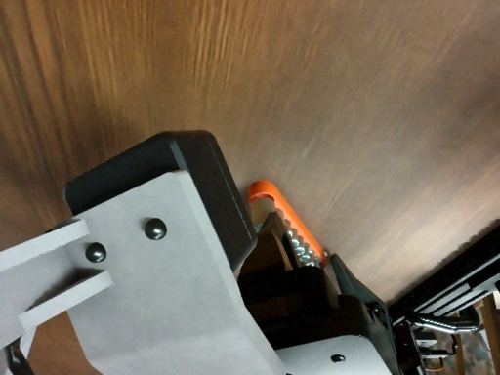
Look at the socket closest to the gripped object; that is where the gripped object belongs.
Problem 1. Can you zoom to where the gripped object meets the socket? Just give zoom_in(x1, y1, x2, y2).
zoom_in(220, 150, 320, 250)
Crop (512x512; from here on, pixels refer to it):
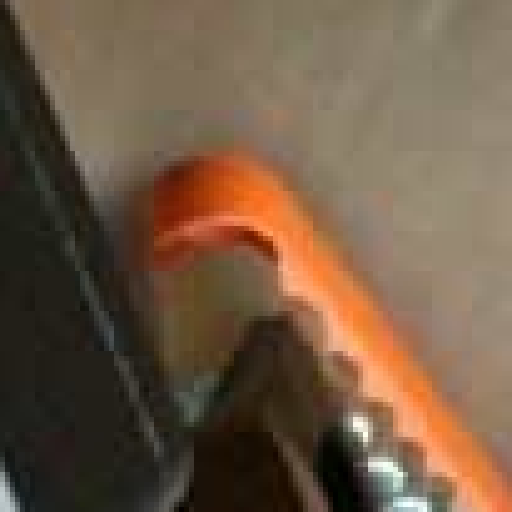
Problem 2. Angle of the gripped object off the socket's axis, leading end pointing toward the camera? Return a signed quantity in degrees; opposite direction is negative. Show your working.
If it were straight, the gripped object would be seen about 52° from end-on
It's seen about 49° from end-on
Its back end leans 52 - 49 = 3° toward the camera, so its leading end points away from the camera
Final answer: -3
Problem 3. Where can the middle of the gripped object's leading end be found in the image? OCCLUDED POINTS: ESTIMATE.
(219, 280)
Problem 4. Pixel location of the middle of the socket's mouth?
(217, 263)
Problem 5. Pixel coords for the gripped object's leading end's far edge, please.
(223, 319)
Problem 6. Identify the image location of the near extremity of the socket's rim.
(213, 223)
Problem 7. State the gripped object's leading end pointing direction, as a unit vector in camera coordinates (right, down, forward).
[-0.05, -0.72, 0.70]
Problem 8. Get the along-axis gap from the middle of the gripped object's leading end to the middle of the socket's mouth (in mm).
2.8 mm
